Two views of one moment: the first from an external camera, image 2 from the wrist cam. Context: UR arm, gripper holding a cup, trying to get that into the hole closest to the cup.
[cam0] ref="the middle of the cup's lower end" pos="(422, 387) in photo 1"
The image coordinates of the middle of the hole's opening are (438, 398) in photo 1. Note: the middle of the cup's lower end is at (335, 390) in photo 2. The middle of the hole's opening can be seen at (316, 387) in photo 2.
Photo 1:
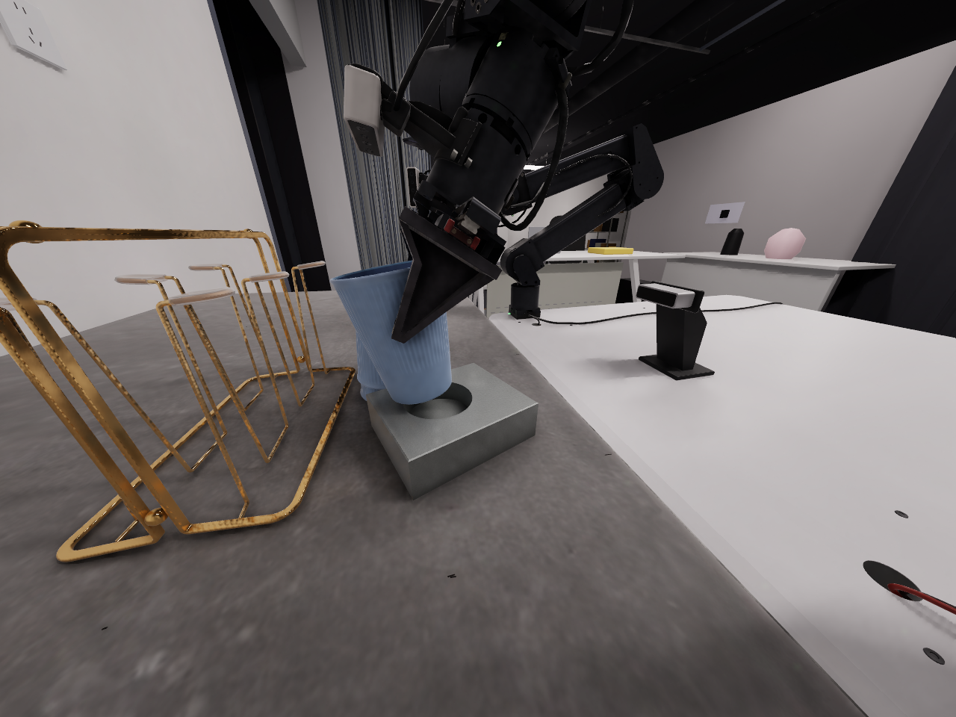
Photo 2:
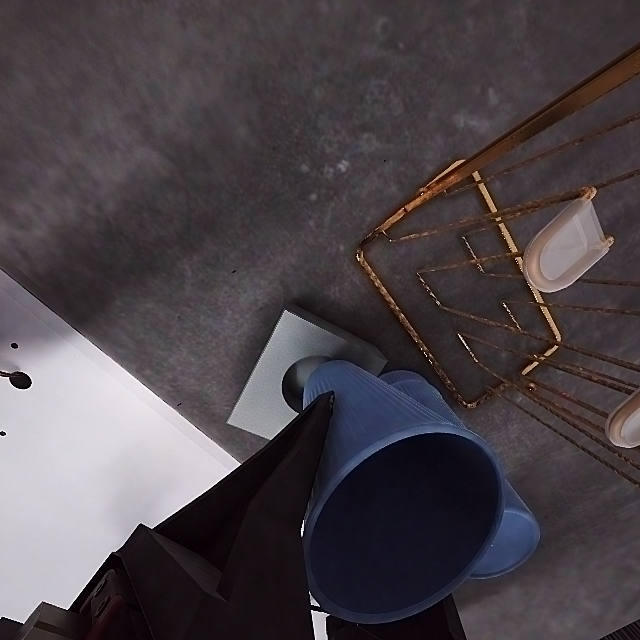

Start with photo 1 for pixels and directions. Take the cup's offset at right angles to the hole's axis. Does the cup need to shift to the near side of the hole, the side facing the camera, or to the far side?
near
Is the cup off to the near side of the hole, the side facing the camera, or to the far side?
far
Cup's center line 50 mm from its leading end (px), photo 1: (407, 337)
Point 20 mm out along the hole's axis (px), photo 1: (436, 378)
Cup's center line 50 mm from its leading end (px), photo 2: (357, 428)
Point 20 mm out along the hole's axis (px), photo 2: (317, 401)
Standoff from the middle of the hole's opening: 7.9 mm
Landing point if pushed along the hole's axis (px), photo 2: (334, 385)
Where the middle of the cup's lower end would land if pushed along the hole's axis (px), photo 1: (422, 394)
